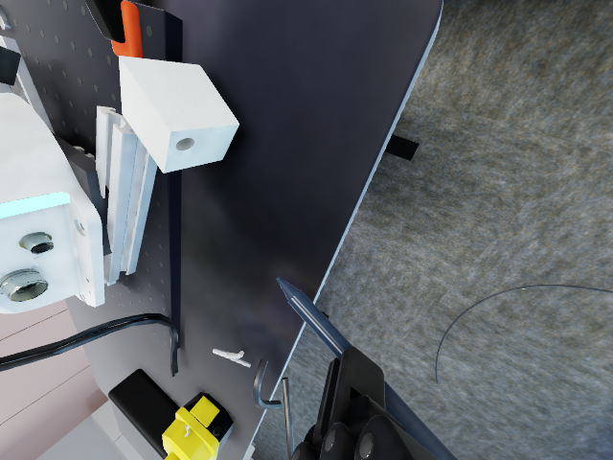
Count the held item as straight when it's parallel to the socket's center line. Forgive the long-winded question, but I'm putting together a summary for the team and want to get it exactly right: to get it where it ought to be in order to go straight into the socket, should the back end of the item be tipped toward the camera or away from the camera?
Away

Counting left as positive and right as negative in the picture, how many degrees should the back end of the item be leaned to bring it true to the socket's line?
8°
